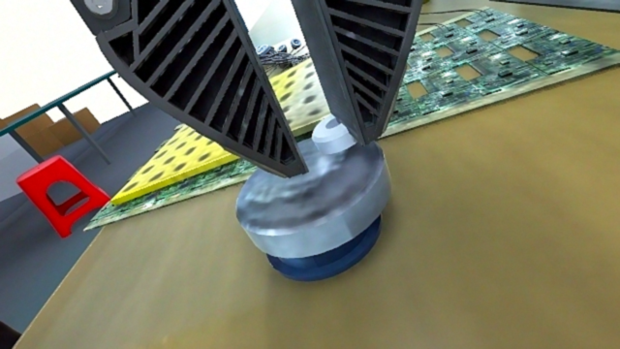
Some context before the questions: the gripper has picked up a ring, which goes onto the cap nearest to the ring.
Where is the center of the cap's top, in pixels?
(304, 173)
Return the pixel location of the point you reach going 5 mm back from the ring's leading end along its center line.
(335, 122)
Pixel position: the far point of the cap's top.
(295, 142)
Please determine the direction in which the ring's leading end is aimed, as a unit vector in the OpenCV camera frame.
[0.47, 0.74, 0.47]
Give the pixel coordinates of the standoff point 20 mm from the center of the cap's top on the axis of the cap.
(275, 114)
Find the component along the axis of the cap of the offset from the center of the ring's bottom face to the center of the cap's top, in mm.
5.1
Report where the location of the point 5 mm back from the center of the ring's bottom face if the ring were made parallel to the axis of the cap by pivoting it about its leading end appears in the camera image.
(336, 121)
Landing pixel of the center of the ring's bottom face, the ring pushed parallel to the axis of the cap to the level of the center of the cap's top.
(348, 150)
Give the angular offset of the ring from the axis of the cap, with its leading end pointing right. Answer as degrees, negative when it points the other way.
6
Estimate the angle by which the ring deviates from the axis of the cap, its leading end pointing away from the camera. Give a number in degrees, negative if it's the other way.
-1
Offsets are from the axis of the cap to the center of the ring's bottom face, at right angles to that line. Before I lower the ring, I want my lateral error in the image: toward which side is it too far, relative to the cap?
The right.
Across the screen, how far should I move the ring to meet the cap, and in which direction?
14.4 mm to the left
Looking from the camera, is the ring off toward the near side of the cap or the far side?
Far side
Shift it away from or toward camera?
Toward
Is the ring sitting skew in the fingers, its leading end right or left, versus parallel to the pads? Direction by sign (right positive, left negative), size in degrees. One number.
7
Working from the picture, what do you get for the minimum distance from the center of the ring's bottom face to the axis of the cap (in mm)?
14.5
